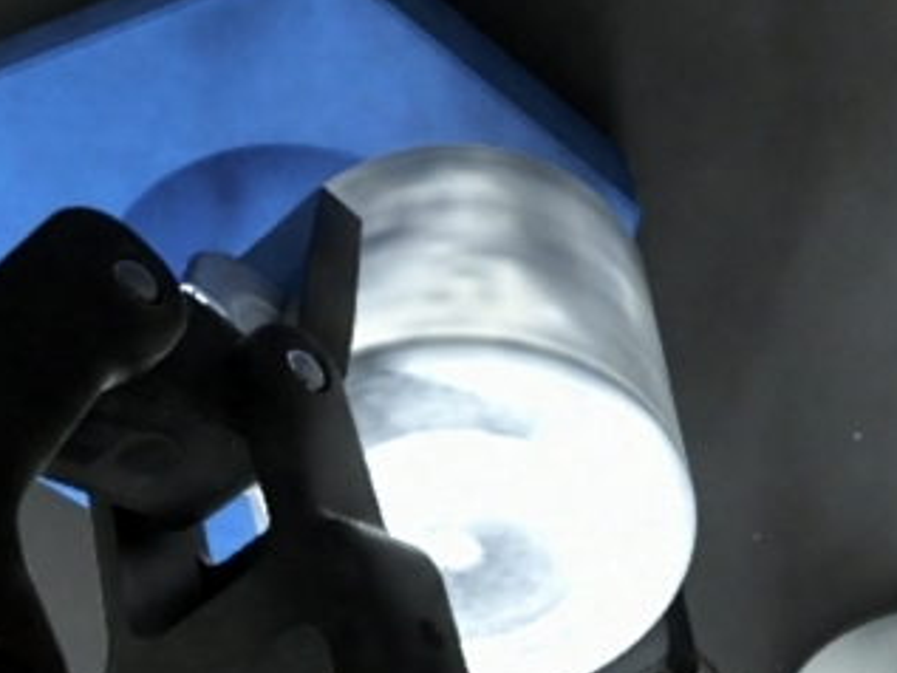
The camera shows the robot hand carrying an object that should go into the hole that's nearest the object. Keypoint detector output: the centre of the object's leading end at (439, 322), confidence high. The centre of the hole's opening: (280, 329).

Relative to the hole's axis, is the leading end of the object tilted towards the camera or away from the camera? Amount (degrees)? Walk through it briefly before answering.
Leading end at (439, 322)
50 mm back along its center line: (434, 551)
If it were straight, that would be at (431, 534)
The difference has a component of 17.2 px away from the camera
At about 6.53 px/mm, that's 17.2 / 6.53 = 2.6 mm
Its tail end leans asin(2.6 / 50) = 3° that way, so its leading end points towards the camera
Answer: towards, 3°
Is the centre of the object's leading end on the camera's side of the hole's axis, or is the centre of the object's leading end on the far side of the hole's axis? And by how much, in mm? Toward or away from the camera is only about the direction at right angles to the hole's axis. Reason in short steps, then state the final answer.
Leading end at (439, 322), hole at (280, 329)
Gap along the axis ≈ 2.4 mm
Pushed straight in, it lands at (439, 314)
Its miss has a component of 38.4 px towards the camera
Scale that way ≈ 5.6 px/mm
Offset = 38.4 / 5.6 = 6.9 mm
Answer: camera's side, 6.9 mm
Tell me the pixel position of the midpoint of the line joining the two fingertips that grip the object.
(452, 368)
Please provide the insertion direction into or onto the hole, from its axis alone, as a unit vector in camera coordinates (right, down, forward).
[-0.01, -0.55, 0.84]
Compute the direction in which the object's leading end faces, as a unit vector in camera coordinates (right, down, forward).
[-0.01, -0.59, 0.80]
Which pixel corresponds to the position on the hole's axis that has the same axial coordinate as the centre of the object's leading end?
(278, 337)
